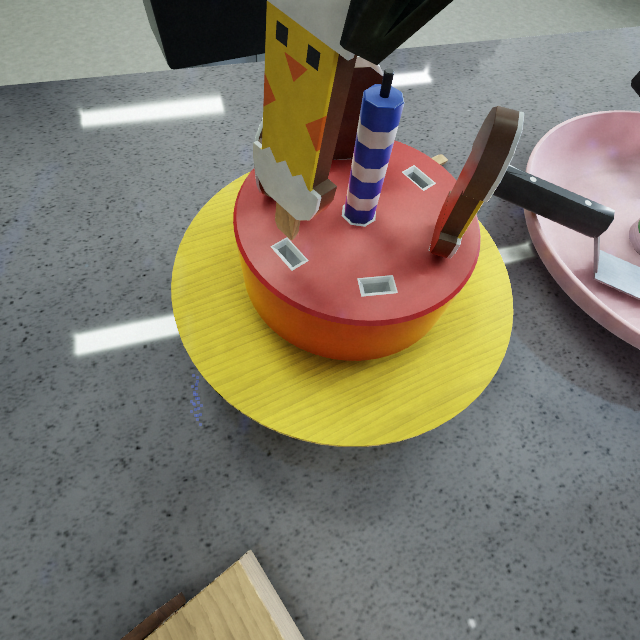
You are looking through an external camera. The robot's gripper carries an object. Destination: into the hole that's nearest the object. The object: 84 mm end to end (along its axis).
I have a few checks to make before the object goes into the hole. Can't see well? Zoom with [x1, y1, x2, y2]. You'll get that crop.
[180, 140, 360, 320]
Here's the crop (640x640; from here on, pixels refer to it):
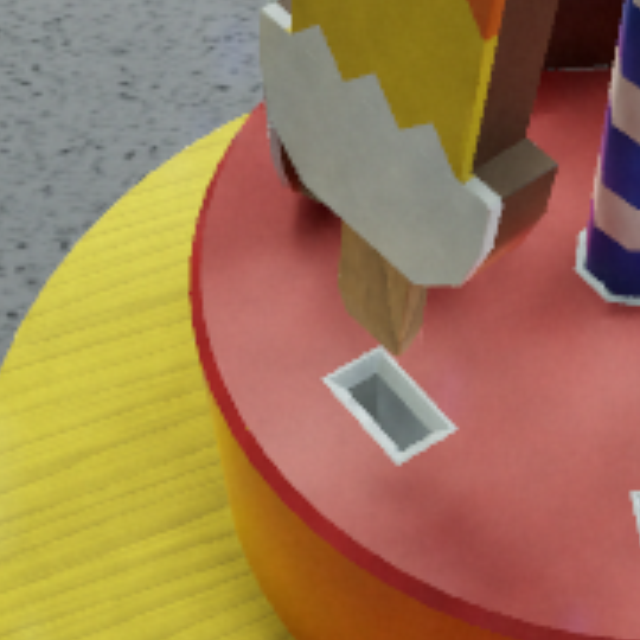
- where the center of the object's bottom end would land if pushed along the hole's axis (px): (377, 423)
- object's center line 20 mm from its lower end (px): (395, 180)
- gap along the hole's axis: 15 mm
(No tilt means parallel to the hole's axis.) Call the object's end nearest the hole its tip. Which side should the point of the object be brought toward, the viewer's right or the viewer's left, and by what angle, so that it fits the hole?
The viewer's right, 5.7°
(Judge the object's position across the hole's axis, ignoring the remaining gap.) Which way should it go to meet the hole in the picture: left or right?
Right
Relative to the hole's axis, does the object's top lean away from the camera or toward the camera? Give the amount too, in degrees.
toward, 0.8°
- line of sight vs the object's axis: 39.3°
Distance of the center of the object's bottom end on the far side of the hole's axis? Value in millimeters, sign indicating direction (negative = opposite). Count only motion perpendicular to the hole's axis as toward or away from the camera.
-3
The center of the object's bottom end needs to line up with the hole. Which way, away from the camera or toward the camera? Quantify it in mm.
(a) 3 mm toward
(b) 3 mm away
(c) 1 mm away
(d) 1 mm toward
b
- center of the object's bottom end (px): (375, 332)
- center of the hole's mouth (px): (389, 404)
